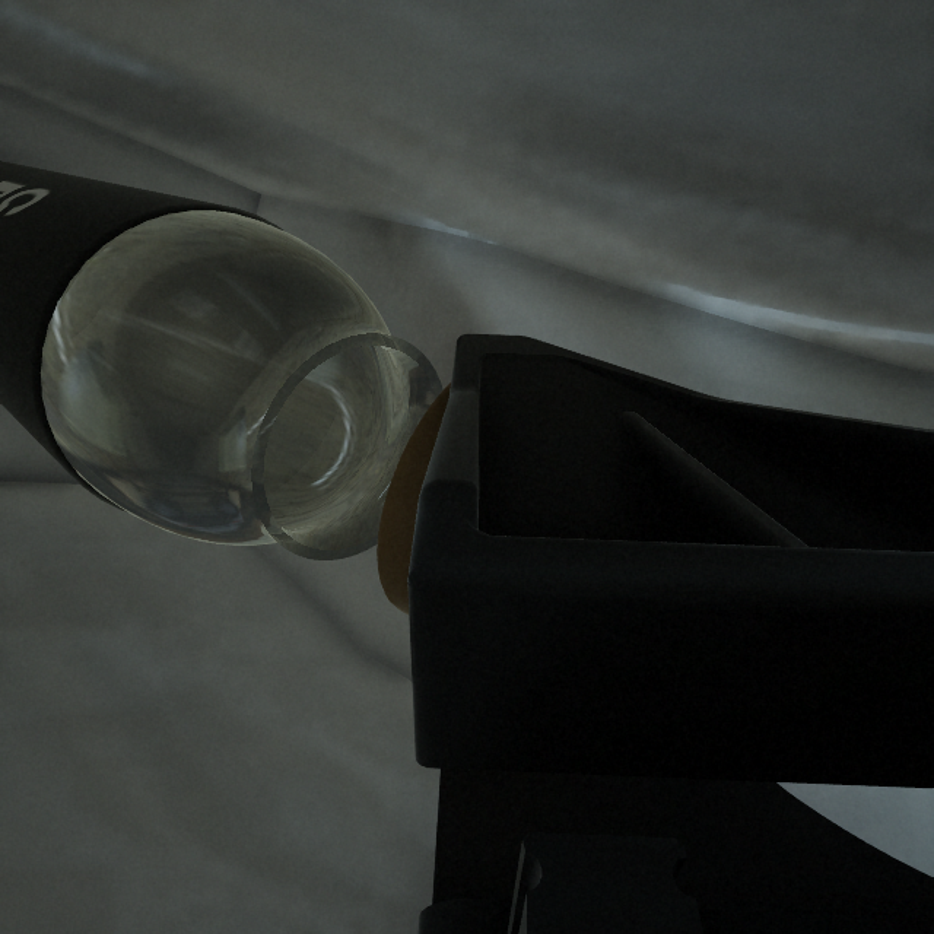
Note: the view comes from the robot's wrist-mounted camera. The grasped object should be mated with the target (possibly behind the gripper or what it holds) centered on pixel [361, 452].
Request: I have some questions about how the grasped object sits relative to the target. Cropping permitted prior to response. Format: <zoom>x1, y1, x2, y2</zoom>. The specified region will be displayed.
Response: <zoom>120, 230, 570, 680</zoom>
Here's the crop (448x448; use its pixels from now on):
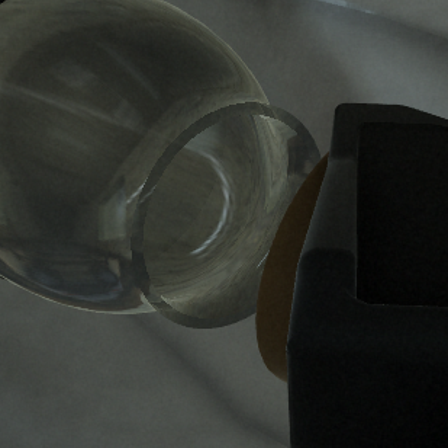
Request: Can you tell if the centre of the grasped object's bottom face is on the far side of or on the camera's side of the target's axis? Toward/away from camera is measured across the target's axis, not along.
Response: Far side
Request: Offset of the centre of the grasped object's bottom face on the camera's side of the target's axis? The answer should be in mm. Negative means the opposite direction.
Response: -18.6
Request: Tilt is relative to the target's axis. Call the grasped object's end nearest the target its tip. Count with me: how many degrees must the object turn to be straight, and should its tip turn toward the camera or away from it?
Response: 12 degrees, away from the camera.
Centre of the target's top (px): (239, 220)
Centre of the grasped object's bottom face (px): (341, 253)
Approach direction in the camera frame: [-0.71, -0.34, 0.62]
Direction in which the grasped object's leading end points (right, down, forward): [-0.82, -0.36, 0.44]
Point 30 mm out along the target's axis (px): (365, 289)
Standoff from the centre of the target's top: 8.7 mm
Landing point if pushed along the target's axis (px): (310, 237)
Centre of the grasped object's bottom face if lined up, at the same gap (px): (272, 238)
